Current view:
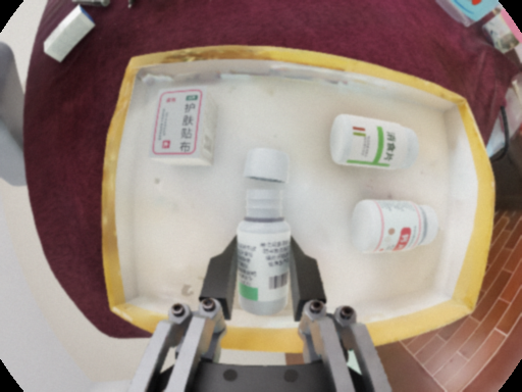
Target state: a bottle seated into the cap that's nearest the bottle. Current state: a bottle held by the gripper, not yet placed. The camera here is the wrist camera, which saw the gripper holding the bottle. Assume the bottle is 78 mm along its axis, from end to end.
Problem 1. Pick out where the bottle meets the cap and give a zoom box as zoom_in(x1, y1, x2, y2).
zoom_in(170, 130, 340, 300)
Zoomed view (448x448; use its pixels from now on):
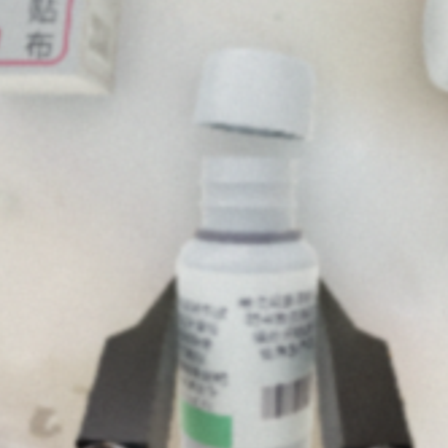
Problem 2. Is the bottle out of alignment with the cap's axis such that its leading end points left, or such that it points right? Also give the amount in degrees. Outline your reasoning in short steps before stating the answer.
Leading end at (248, 158)
50 mm back along its center line: (246, 363)
If it were straight, that would be at (220, 360)
The difference has a component of 26.1 px right
At about 4.1 px/mm, that's 26.1 / 4.1 = 6.4 mm
Its tail end leans asin(6.4 / 50) = 7° that way, so its leading end points left
Answer: Left, 7°
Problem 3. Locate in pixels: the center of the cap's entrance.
(252, 131)
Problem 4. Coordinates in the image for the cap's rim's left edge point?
(198, 124)
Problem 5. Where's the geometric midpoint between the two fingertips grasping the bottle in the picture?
(247, 277)
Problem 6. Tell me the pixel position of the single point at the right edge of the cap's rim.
(306, 138)
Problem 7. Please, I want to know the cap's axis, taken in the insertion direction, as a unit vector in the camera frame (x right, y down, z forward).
[0.14, -0.99, -0.02]
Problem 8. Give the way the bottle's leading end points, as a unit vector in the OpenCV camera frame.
[0.01, -1.00, 0.00]
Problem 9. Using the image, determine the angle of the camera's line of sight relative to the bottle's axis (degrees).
89°
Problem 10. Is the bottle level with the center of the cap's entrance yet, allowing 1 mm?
No
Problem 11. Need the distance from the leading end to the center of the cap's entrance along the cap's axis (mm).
6.5 mm
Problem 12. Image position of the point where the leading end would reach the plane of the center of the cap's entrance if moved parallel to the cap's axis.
(252, 131)
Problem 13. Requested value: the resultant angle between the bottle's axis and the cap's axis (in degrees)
7°
